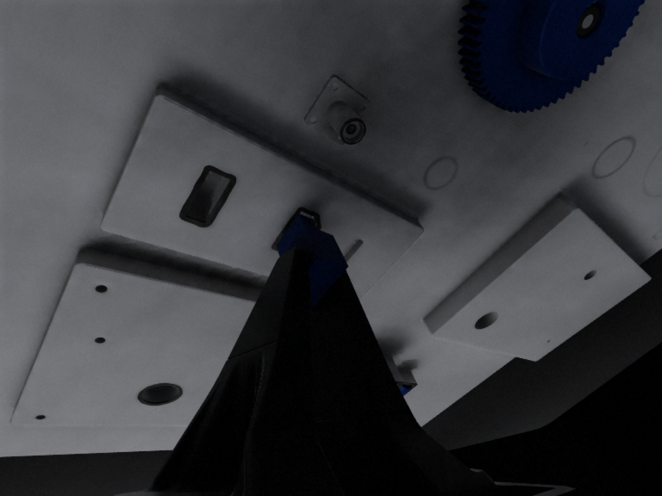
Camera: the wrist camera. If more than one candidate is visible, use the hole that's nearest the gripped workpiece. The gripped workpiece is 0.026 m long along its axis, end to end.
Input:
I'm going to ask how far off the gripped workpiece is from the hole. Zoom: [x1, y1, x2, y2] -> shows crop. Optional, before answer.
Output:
[210, 150, 340, 280]
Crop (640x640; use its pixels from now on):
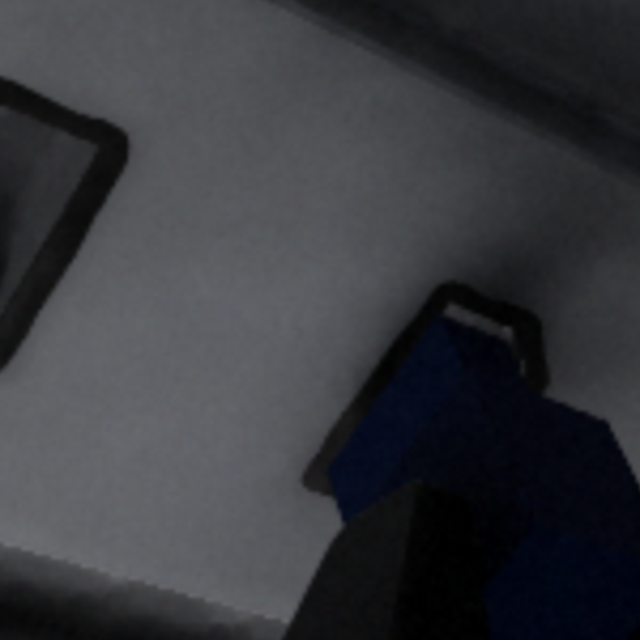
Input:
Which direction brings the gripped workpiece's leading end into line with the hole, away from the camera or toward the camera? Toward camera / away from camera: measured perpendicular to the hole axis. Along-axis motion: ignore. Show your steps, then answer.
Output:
Leading end at x=426, y=410, hole at x=437, y=411
Gap along the axis ≈ 3.8 mm
Pushed straight in, it lands at x=414, y=380
Its miss has a component of 37.3 px toward the camera
Scale that way ≈ 9.67 px/mm
Offset = 37.3 / 9.67 = 3.9 mm
Answer: away
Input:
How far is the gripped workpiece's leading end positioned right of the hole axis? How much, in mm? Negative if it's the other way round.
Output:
-0.8
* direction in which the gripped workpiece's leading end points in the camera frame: [-0.31, -0.65, 0.70]
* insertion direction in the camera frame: [-0.29, -0.65, 0.71]
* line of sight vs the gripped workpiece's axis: 42°
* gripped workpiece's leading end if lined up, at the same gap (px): x=449, y=441
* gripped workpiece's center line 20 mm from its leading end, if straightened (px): x=492, y=589
